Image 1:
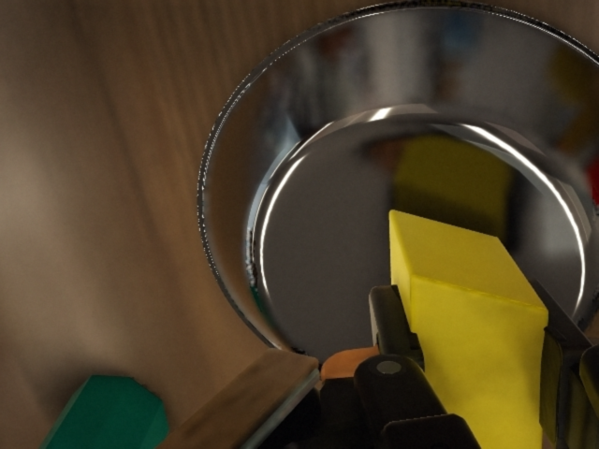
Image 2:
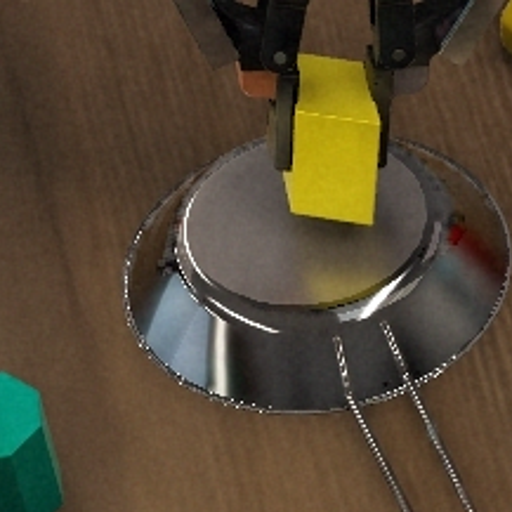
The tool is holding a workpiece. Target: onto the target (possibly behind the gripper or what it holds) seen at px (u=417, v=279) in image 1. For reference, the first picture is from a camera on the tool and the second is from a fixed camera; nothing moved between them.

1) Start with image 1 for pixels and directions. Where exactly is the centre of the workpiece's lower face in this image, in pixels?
[444, 295]

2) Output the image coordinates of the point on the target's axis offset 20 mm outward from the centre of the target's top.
[414, 325]

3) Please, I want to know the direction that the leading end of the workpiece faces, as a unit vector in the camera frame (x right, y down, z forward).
[0.02, -0.34, 0.94]

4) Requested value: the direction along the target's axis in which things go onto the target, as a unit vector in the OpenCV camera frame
[0.18, -0.50, 0.85]

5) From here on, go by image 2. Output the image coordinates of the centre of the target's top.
[308, 217]

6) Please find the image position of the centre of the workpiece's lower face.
[324, 188]

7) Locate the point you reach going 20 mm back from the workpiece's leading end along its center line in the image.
[327, 138]

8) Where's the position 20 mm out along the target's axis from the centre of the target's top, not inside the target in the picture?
[302, 175]

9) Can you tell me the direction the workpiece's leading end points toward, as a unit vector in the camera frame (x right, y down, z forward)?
[-0.03, 0.79, 0.62]

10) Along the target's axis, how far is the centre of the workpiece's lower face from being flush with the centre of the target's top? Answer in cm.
1.03 cm

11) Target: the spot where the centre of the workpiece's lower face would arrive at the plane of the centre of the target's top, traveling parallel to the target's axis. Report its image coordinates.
[327, 209]

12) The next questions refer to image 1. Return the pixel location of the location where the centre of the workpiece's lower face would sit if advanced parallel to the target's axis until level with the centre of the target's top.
[444, 272]

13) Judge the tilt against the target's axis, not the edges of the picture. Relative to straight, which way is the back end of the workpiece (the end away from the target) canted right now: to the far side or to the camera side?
Camera side

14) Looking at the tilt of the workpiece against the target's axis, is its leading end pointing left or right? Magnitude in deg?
10 deg left

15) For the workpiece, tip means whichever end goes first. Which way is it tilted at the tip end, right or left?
left

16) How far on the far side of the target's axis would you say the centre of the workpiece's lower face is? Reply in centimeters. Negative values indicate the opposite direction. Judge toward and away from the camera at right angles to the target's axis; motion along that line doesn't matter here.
-0.25

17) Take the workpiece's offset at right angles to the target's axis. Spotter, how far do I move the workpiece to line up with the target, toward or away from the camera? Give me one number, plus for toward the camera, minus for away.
-2.5 mm

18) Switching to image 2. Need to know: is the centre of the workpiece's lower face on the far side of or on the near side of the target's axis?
far side

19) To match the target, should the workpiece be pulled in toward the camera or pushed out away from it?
Pulled in
